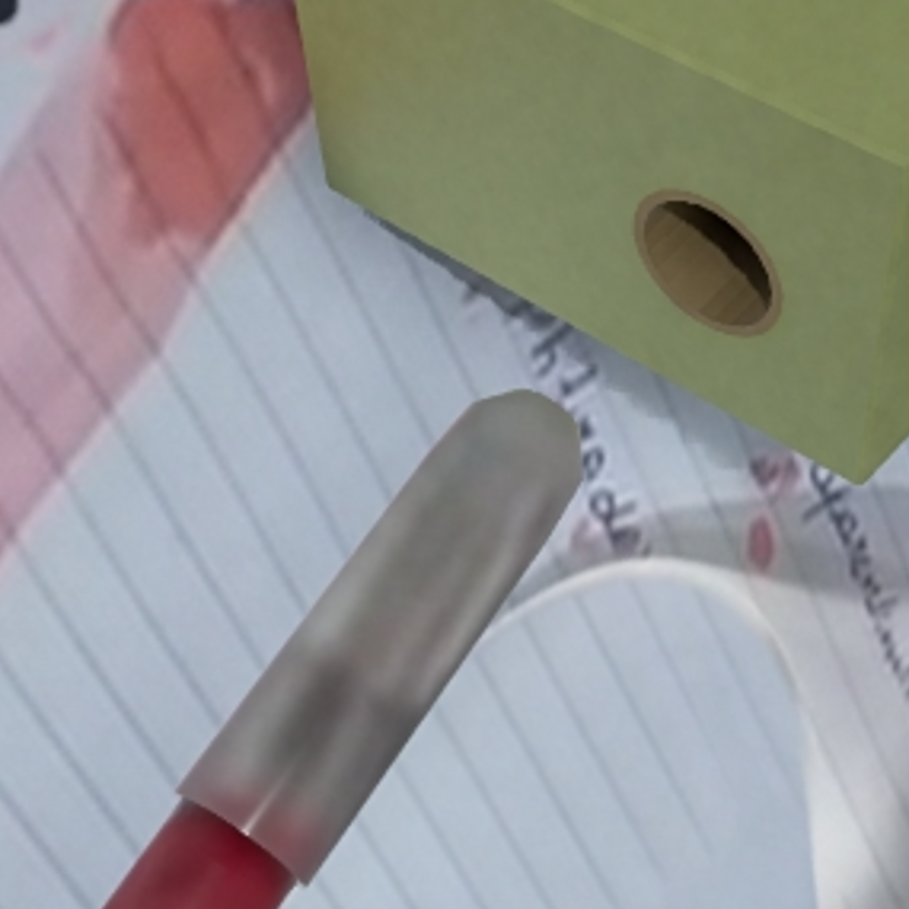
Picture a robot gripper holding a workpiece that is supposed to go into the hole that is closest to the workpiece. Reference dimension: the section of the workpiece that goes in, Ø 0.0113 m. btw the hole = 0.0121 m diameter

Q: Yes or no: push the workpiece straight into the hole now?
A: No. Tilt the workpiece's tail end 9° up in the image and 7° toward the camera, pivoting on its leading end. Shift the workpiece 0.5 mm down in the image and 0.6 mm away from the camera. Then push it straight in.

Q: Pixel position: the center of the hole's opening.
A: [706, 264]

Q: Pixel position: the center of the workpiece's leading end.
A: [551, 407]

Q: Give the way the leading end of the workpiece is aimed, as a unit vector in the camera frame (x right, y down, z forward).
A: [0.59, -0.80, 0.15]

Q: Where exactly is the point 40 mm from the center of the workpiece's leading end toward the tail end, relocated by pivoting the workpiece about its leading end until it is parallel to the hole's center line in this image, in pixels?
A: [186, 767]

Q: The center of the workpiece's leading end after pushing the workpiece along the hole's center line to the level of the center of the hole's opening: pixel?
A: [704, 256]

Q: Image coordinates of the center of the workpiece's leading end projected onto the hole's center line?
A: [553, 415]
